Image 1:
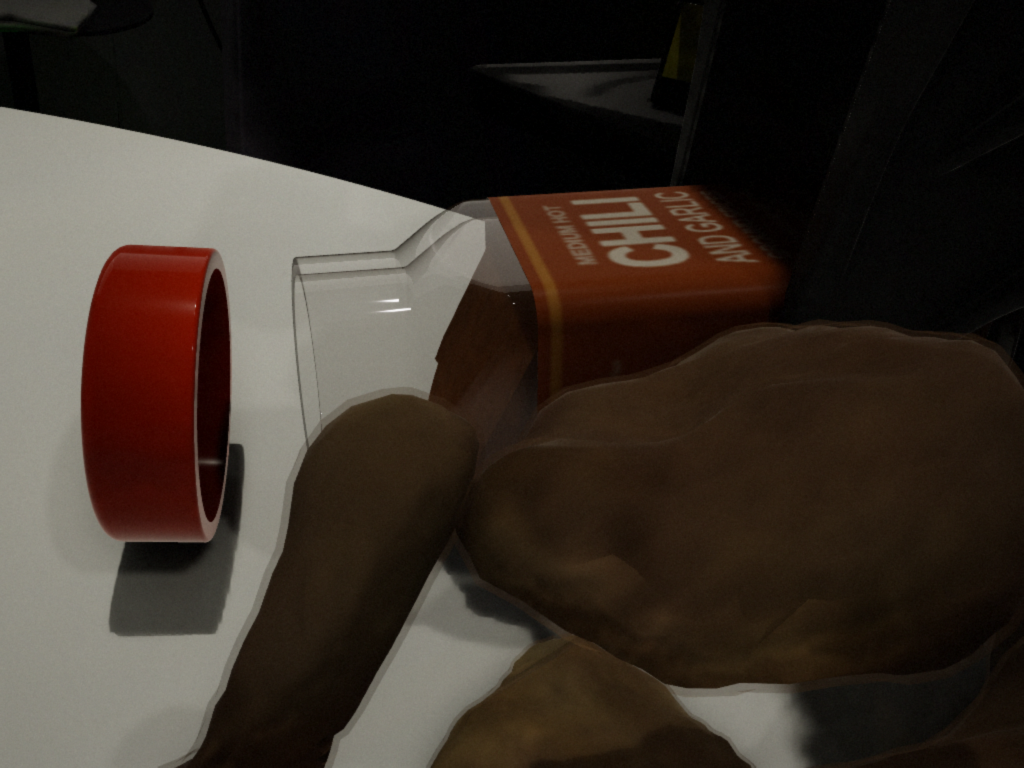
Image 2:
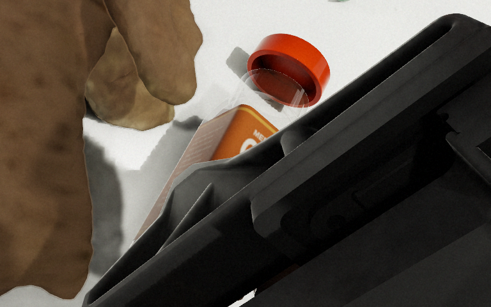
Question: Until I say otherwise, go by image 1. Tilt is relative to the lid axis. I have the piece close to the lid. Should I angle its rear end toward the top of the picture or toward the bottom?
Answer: Bottom
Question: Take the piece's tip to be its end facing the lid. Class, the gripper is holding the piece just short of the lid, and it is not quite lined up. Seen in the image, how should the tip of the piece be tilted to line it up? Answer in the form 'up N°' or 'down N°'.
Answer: up 7°
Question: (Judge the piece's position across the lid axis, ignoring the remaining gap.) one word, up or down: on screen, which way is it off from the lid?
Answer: up
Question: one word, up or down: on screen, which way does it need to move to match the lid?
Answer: down
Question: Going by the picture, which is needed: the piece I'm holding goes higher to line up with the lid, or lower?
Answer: lower
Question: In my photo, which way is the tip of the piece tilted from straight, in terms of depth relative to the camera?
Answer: Away from the camera
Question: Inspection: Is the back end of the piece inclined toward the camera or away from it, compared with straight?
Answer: The back end is inclined 3° toward the camera.
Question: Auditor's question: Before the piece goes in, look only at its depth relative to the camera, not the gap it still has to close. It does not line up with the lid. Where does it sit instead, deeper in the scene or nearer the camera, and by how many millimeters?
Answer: Nearer the camera, 3.4 mm
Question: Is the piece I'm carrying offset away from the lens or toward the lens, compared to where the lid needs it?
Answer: It's offset toward the lens.
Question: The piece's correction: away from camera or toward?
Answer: Away from the camera.
